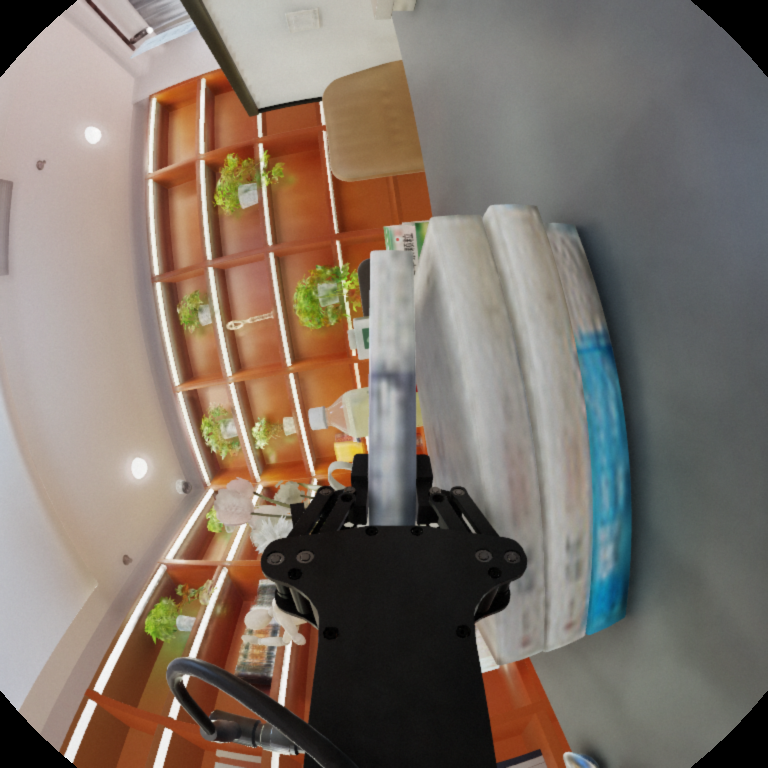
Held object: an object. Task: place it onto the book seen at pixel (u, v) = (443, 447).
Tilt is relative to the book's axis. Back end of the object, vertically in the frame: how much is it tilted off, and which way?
9°, up
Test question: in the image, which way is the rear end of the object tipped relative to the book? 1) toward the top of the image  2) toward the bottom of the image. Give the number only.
1
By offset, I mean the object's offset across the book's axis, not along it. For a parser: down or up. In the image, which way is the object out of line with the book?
down
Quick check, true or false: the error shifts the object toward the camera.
False
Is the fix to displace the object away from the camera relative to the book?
No
